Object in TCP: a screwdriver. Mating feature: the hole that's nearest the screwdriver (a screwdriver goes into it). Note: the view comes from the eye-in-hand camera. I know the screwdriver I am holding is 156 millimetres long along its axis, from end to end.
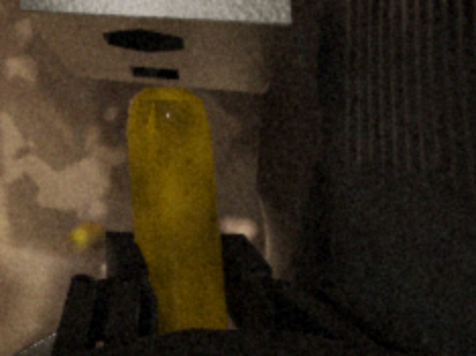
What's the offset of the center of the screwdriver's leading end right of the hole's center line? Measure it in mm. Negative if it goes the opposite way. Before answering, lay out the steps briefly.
Leading end at x=166, y=86, hole at x=143, y=41
Gap along the axis ≈ 13.7 mm
Pushed straight in, it lands at x=167, y=43
Its miss has a component of 23.8 px right
Scale that way ≈ 3.22 px/mm
Offset = 23.8 / 3.22 = 7.4 mm
Answer: 7.4
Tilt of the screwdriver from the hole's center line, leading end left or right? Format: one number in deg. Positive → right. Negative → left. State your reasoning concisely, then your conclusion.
Leading end at x=166, y=86
50 mm back along its center line: x=176, y=268
If it were straight, that would be at x=161, y=271
The difference has a component of 15.8 px right
At about 3.76 px/mm, that's 15.8 / 3.76 = 4.2 mm
Its tail end leans asin(4.2 / 50) = 5° that way, so its leading end points left
Answer: -5
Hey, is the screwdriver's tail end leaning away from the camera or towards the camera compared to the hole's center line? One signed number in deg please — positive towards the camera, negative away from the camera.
-10
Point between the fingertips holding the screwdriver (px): x=174, y=264
